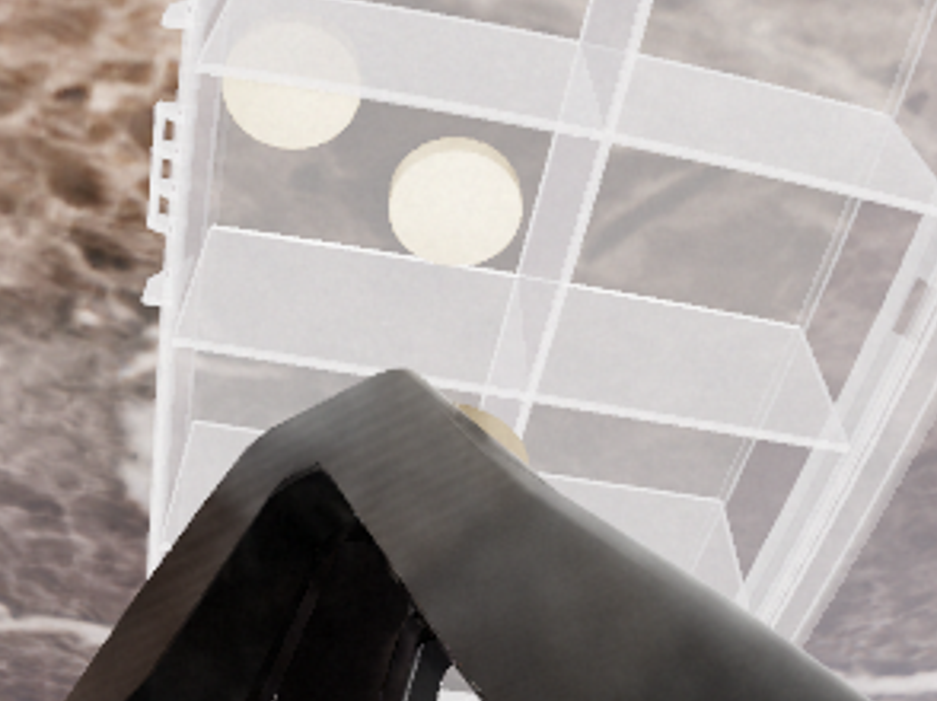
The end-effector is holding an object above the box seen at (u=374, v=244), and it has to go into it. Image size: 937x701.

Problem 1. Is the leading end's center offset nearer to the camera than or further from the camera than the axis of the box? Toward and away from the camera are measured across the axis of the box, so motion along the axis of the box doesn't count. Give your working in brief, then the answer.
Leading end at (460, 441), box at (374, 244)
Gap along the axis ≈ 3.8 mm
Pushed straight in, it lands at (459, 413)
Its miss has a component of 166.1 px further from the camera
Scale that way ≈ 9.98 px/mm
Offset = 166.1 / 9.98 = 16.6 mm
Answer: Further
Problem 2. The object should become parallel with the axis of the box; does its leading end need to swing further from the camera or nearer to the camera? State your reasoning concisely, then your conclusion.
If it were straight, the object would be seen about 41° from end-on
It's seen about 47° from end-on
Its rear end leans 47 - 41 = 6° further from the camera, so its leading end points nearer to the camera
Answer: Further
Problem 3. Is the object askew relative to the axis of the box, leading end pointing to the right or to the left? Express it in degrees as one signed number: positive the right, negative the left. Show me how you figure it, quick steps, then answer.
Leading end at (460, 441)
10 mm back along its center line: (435, 532)
If it were straight, that would be at (461, 525)
The difference has a component of 25.2 px to the left
At about 12.87 px/mm, that's 25.2 / 12.87 = 2.0 mm
Its rear end leans asin(2.0 / 10) = 12° that way, so its leading end points to the right
Answer: +12
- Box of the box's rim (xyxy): [173, 73, 601, 394]
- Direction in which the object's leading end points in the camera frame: [0.24, -0.69, 0.68]
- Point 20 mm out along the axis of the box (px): (359, 405)
